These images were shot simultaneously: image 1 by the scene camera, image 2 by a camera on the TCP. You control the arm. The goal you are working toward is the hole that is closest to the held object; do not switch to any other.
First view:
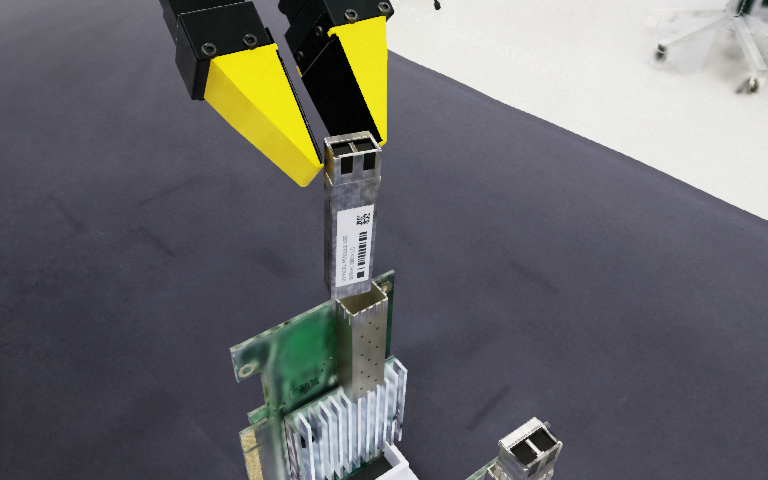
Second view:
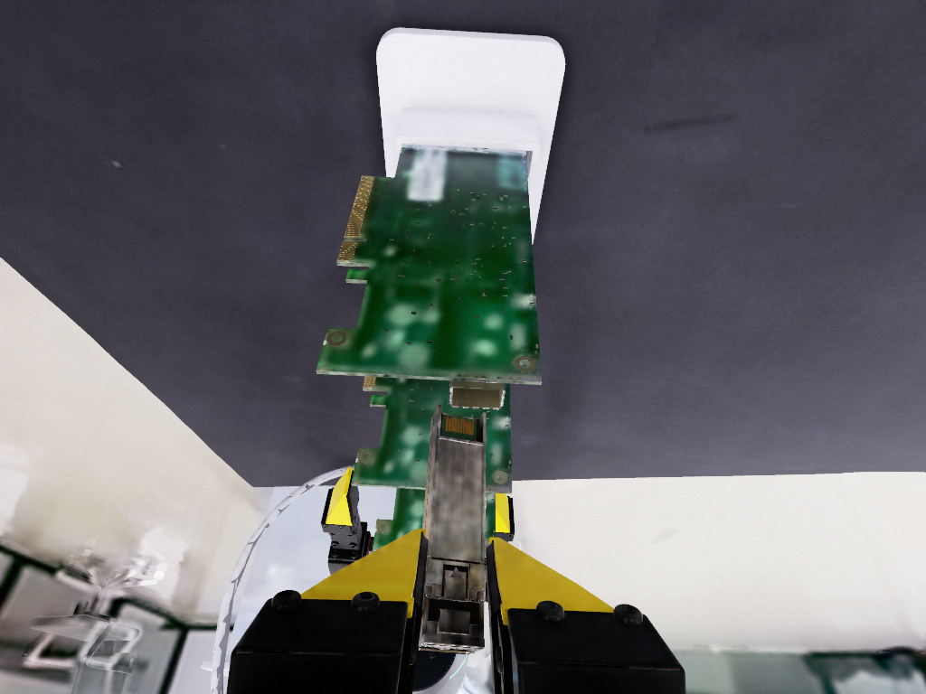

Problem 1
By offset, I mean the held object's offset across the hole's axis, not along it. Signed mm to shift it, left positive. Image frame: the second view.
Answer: -4.9 mm
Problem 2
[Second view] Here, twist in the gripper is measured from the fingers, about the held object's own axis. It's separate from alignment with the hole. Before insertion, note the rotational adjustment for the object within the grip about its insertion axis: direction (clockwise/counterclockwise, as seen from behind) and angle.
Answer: Counterclockwise, 14°
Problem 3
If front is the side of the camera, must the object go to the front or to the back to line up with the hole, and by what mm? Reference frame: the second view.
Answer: To the back, 1.6 mm.
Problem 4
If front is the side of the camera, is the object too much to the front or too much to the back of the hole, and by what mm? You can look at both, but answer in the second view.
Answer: Too much to the front, 1.6 mm.
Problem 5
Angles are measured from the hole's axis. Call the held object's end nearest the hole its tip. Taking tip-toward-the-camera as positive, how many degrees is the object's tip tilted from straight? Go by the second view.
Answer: 3 degrees
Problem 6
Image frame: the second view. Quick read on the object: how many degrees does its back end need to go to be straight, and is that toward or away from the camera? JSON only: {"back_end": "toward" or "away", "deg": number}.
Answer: {"back_end": "toward", "deg": 3}
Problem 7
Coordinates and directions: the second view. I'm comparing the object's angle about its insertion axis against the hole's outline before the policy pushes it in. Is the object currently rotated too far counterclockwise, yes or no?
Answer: No.
